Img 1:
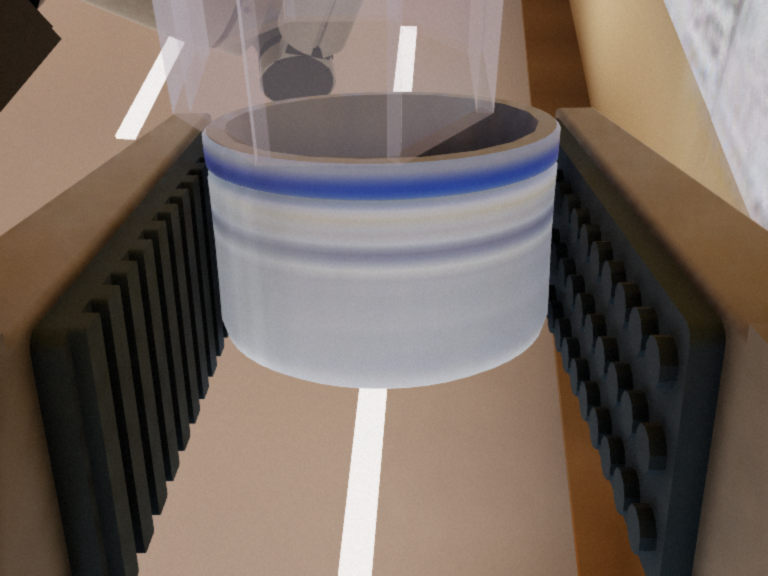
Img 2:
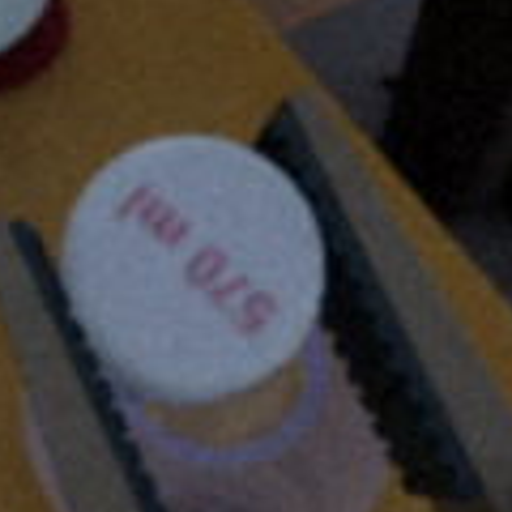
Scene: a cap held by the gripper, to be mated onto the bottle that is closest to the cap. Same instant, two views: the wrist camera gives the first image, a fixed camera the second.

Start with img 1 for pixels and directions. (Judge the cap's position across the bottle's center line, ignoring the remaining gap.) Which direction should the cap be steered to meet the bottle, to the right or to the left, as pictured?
It should be steered to the left.
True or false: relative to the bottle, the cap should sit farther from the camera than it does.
False
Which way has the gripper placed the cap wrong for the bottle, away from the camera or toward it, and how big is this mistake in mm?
Away from the camera, 5 mm.
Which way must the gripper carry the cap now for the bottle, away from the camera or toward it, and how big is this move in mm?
Toward the camera, 5 mm.
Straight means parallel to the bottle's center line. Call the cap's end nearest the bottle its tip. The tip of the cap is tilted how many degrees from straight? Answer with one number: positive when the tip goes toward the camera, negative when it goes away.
-19°
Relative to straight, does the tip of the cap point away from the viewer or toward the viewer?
away
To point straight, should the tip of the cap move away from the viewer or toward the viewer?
toward
